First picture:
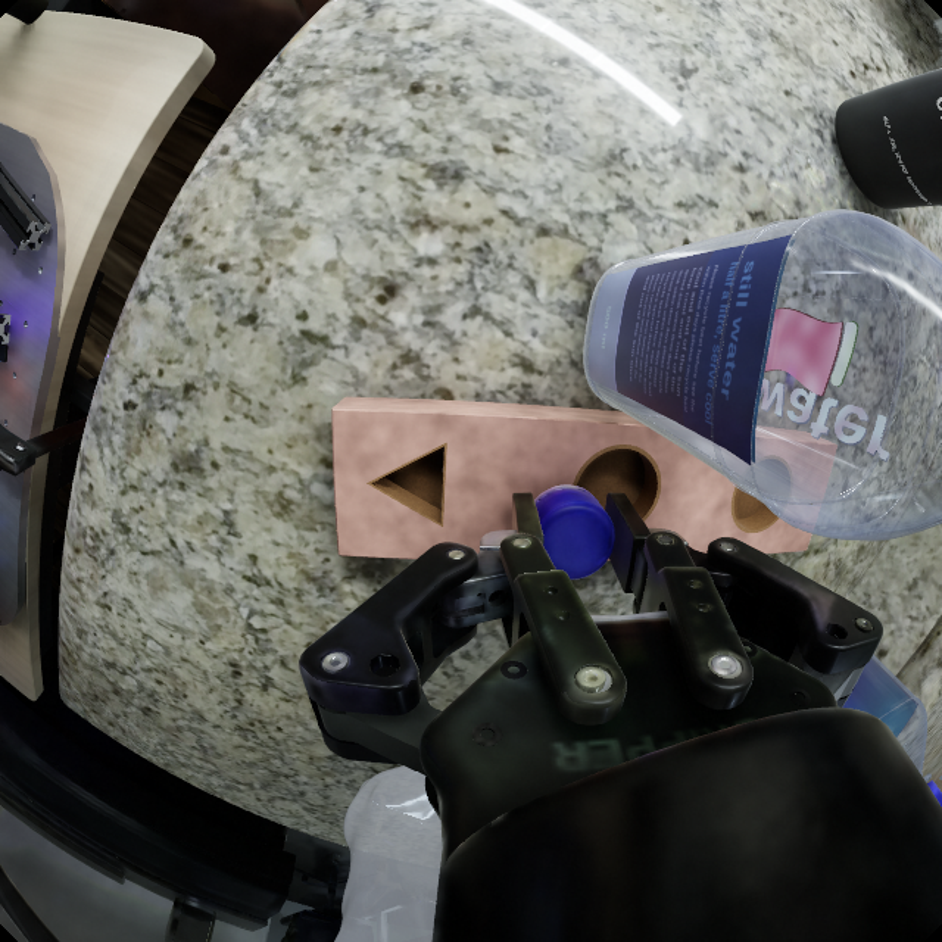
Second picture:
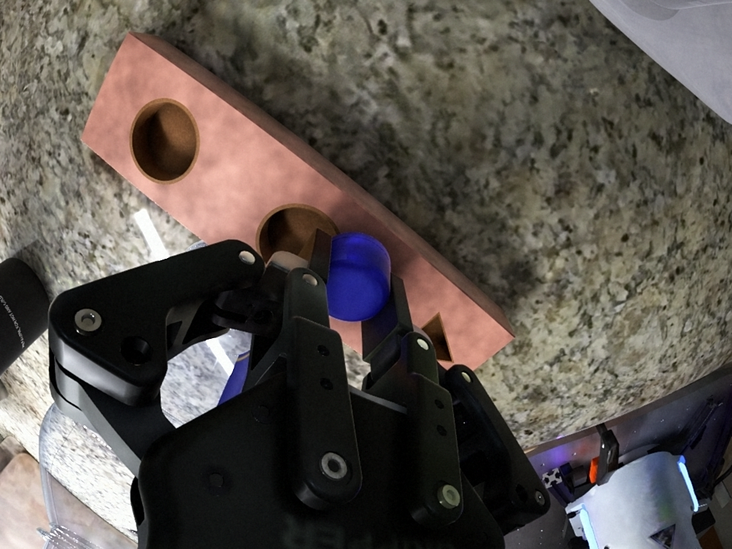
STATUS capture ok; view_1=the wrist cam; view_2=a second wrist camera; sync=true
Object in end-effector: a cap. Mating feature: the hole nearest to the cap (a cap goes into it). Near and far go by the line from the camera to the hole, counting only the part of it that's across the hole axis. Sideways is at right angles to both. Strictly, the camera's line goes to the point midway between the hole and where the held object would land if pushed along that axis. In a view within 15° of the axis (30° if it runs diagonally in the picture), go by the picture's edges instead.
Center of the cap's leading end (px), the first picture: [564, 522]
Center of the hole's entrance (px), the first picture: [617, 491]
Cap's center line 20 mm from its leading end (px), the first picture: [575, 542]
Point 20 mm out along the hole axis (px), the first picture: [637, 512]
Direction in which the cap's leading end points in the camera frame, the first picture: [0.01, -0.25, 0.97]
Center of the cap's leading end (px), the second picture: [353, 264]
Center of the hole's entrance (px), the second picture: [298, 247]
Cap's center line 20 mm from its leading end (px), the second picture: [349, 292]
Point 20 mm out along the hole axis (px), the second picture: [286, 267]
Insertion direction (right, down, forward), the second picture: [0.05, -0.46, 0.89]
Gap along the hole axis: 4.6 mm
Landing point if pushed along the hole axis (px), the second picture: [354, 259]
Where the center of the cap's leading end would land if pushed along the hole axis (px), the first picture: [561, 517]
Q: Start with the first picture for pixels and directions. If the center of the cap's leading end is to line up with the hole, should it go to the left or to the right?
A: Right
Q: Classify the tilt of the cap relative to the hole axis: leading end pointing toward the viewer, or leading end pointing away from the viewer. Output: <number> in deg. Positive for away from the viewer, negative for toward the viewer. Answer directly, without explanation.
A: +6
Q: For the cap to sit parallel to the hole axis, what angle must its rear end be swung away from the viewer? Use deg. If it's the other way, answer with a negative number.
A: +6
